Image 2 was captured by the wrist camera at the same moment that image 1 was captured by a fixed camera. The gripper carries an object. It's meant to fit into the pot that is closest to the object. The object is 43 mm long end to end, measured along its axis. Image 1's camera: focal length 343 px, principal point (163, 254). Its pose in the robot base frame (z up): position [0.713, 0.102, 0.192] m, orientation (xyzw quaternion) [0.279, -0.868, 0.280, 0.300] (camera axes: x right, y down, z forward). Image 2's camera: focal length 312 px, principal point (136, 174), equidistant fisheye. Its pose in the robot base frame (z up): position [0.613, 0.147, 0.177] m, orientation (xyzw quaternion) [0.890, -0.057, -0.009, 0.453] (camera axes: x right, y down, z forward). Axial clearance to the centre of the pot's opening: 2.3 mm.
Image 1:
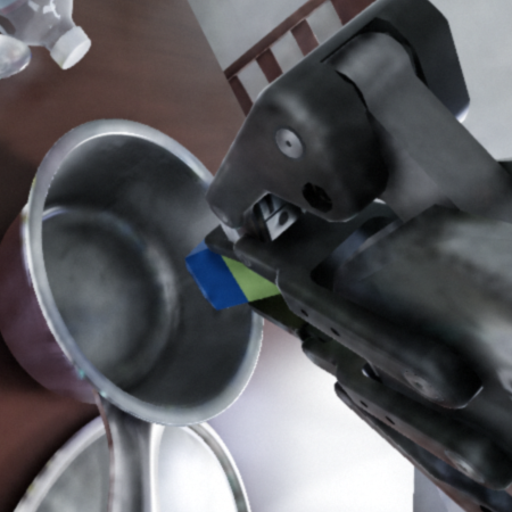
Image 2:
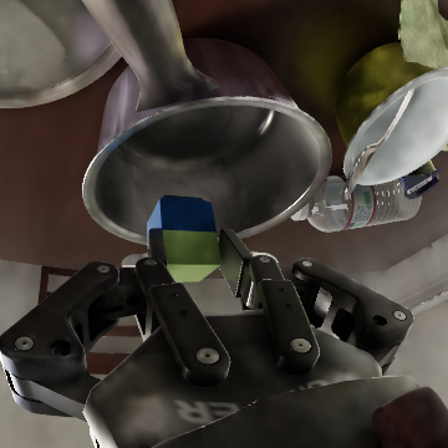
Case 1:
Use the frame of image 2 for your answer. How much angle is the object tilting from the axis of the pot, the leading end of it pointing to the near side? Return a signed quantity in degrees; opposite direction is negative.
0.5

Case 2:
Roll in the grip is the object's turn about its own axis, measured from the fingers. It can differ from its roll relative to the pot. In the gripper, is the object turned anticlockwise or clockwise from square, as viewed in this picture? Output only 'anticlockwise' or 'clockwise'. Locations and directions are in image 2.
clockwise

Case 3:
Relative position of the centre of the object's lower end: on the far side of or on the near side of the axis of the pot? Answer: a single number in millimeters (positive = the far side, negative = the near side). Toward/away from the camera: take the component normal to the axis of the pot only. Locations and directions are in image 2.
4.5

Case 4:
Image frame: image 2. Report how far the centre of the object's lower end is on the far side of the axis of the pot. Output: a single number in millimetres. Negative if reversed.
4.5

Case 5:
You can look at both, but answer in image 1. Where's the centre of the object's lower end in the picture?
(206, 272)

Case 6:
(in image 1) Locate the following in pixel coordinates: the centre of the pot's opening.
(174, 257)

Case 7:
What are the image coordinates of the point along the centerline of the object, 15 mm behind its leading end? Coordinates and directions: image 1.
(229, 263)

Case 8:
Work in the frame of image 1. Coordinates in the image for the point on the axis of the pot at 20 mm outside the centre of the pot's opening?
(203, 244)

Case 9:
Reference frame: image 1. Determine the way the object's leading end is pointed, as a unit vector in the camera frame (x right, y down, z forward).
[-0.69, 0.32, 0.65]

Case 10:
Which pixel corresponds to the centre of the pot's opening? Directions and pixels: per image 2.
(211, 194)

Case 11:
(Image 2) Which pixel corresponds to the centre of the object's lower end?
(177, 207)

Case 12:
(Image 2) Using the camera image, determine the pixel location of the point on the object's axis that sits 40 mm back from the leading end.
(183, 268)

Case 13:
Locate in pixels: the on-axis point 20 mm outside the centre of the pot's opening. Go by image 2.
(216, 223)

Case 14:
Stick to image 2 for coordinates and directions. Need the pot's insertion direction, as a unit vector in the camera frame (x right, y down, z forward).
[-0.04, -0.81, 0.59]

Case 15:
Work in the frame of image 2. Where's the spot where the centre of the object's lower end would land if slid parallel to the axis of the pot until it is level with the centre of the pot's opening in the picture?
(176, 203)

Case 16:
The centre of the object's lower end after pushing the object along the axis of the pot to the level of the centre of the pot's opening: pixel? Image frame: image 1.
(203, 273)

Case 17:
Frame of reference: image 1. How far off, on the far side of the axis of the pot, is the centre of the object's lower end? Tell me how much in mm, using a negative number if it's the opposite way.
17.8

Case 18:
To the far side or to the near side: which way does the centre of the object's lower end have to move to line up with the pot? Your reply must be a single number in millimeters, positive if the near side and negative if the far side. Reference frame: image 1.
17.8

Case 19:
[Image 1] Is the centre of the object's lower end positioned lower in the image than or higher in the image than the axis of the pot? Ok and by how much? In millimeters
lower, 13.6 mm

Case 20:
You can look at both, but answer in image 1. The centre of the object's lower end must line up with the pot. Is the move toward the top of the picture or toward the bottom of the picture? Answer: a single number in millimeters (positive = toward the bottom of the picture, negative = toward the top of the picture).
-13.6
